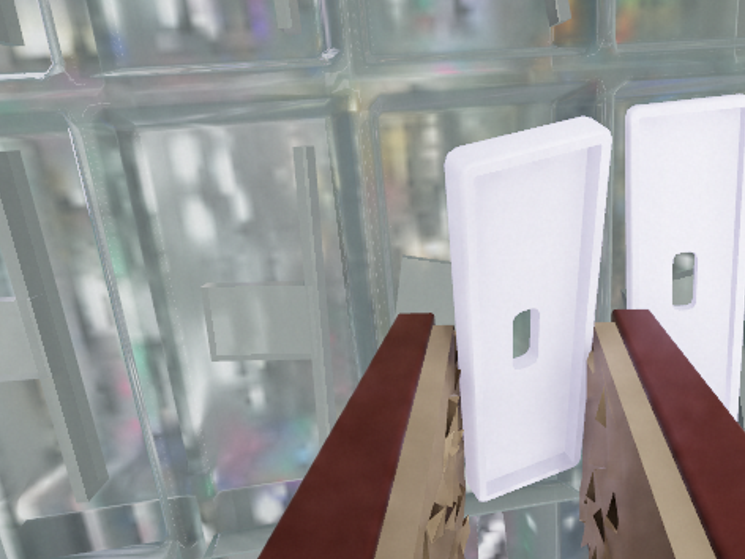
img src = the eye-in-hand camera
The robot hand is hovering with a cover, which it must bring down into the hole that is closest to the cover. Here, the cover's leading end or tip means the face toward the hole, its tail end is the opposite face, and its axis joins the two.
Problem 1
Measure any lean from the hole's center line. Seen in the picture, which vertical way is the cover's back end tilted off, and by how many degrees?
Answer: Down, 20°

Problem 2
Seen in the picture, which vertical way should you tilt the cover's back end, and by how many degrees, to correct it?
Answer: Up, 20°

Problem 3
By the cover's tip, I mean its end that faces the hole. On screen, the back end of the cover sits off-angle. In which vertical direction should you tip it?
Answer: Up

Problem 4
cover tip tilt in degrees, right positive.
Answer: -13

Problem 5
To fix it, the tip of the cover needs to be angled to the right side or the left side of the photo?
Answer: It needs to be angled to the right side.

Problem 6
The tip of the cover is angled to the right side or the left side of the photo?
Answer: It is angled to the left side.

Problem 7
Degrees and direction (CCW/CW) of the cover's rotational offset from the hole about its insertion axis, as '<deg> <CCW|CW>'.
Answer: 7 CCW

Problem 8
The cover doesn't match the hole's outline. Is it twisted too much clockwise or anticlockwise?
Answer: anticlockwise
